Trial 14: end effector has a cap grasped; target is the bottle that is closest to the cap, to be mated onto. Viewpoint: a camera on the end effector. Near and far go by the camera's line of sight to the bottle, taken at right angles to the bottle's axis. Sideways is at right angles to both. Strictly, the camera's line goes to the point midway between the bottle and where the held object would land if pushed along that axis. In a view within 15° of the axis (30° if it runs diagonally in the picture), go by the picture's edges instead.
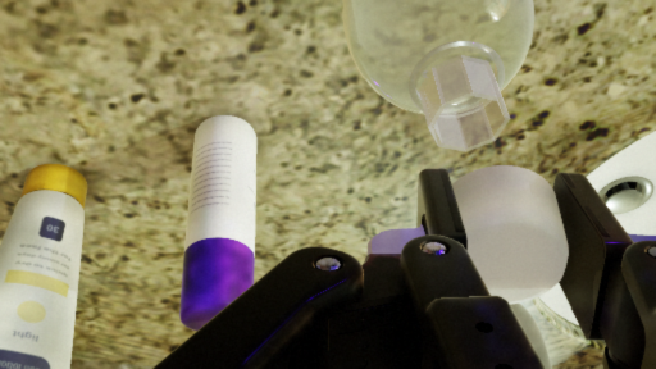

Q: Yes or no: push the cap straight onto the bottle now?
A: No. Swing the cap's tail end 5° to the right and 11° further from the camera, pivoting on its leading end. Move the cap 3.2 mm further from the camera. Then slide it straight on.
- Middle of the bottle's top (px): (469, 123)
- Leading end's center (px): (497, 210)
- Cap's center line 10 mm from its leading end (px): (502, 239)
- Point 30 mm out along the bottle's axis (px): (495, 206)
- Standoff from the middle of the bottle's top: 33.8 mm
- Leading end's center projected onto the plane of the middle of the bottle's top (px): (467, 115)
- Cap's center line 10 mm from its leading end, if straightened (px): (507, 243)
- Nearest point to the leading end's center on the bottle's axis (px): (499, 218)
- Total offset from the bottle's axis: 3.2 mm
